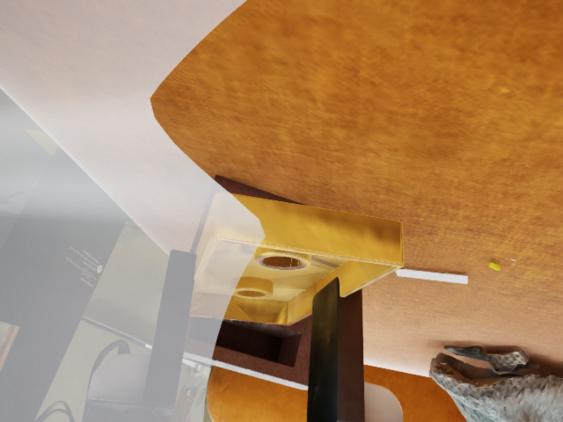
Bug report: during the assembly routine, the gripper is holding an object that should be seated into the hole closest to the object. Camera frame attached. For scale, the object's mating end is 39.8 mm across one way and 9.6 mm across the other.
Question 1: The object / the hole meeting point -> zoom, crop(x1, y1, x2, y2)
crop(100, 170, 350, 420)
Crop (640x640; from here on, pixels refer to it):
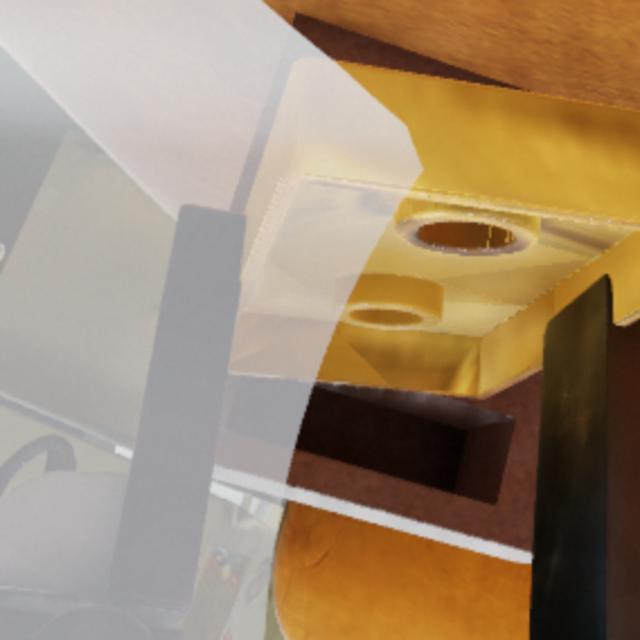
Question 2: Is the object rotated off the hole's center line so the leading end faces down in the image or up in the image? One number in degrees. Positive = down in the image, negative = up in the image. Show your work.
Leading end at [351, 351]
50 mm back along its center line: [433, 267]
If it were straight, that would be at [433, 289]
The difference has a component of 21.7 px up in the image
At about 9.54 px/mm, that's 21.7 / 9.54 = 2.3 mm
Its tail end leans asin(2.3 / 50) = 3° that way, so its leading end points down in the image
Final answer: 3
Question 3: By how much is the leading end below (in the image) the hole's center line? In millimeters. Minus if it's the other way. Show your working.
Leading end at [351, 351], hole at [375, 423]
Gap along the axis ≈ 22.3 mm
Pushed straight in, it lands at [327, 369]
Its miss has a component of 51.8 px up in the image
Scale that way ≈ 6.51 px/mm
Offset = 51.8 / 6.51 = 8.0 mm
Final answer: -8.0
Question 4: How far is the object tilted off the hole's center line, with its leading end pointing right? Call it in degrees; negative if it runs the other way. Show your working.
Leading end at [351, 351]
50 mm back along its center line: [433, 267]
If it were straight, that would be at [433, 289]
The difference has a component of 0.4 px left
At about 9.4 px/mm, that's 0.4 / 9.4 = 0.0 mm
Its tail end leans asin(0.0 / 50) = 0° that way
Final answer: 0
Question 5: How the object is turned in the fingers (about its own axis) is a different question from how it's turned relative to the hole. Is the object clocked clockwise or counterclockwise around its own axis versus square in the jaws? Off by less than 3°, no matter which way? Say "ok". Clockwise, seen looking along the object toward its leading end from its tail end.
ok
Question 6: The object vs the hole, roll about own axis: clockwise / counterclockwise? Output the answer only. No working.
Counterclockwise
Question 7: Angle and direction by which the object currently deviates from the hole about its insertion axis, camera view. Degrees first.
10° counterclockwise
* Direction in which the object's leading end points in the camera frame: [-0.25, 0.36, 0.90]
